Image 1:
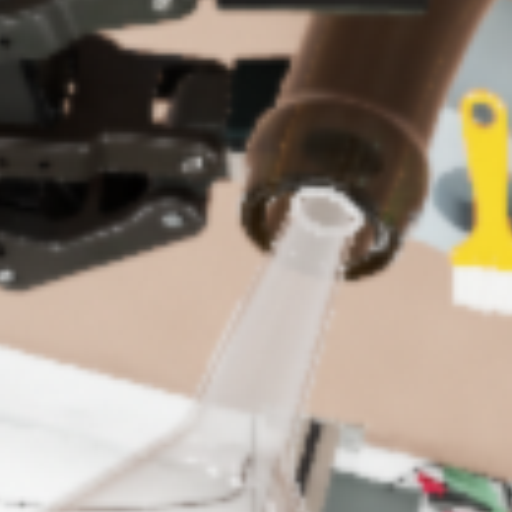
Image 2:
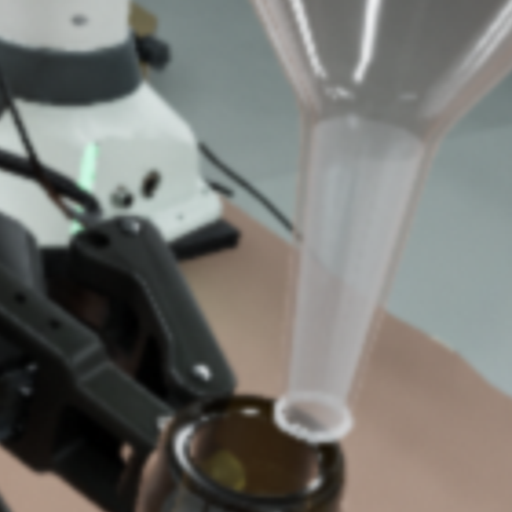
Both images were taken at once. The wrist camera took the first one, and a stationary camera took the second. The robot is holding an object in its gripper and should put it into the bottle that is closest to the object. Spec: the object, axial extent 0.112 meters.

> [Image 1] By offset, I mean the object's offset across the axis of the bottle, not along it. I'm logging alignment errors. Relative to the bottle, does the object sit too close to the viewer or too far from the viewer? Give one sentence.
It sits too close to the viewer.
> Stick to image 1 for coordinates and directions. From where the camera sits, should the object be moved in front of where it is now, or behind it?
behind
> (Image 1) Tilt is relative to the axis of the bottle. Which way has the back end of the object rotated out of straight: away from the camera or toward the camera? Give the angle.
Away from the camera, 2°
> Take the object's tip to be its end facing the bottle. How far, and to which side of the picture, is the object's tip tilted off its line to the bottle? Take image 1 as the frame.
3° to the right
